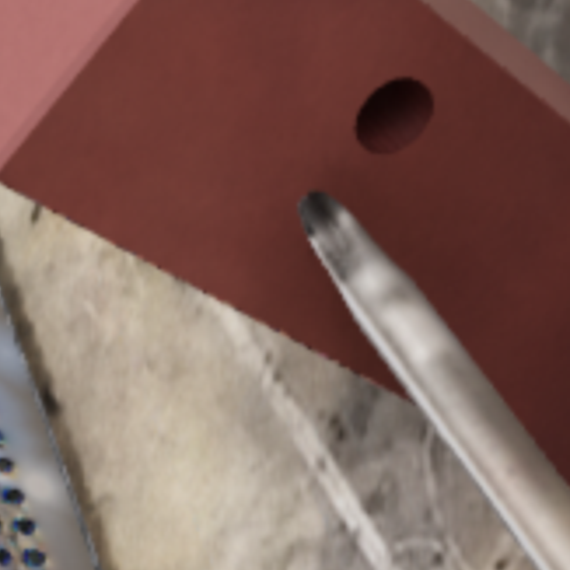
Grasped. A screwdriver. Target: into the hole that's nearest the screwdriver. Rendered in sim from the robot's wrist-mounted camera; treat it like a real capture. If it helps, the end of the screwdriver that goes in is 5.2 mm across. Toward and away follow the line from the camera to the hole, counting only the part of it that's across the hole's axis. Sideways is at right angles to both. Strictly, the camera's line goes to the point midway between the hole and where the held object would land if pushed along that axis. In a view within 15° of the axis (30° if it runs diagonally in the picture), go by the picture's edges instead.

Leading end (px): (307, 197)
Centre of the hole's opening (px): (394, 116)
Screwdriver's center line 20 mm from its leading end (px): (428, 361)
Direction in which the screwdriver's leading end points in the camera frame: [-0.52, -0.72, 0.47]
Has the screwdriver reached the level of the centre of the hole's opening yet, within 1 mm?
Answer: No
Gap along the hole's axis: 4.2 mm
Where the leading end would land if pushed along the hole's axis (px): (283, 166)
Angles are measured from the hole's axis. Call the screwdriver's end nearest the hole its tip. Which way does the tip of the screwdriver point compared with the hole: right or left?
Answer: Right
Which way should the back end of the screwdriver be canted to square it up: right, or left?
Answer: It should be canted right.
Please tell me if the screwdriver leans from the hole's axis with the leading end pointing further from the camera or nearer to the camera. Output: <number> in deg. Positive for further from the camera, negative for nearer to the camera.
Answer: -1
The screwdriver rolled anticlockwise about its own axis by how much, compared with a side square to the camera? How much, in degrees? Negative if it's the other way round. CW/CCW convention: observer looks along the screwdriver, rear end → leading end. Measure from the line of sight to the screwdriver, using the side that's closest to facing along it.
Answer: -1
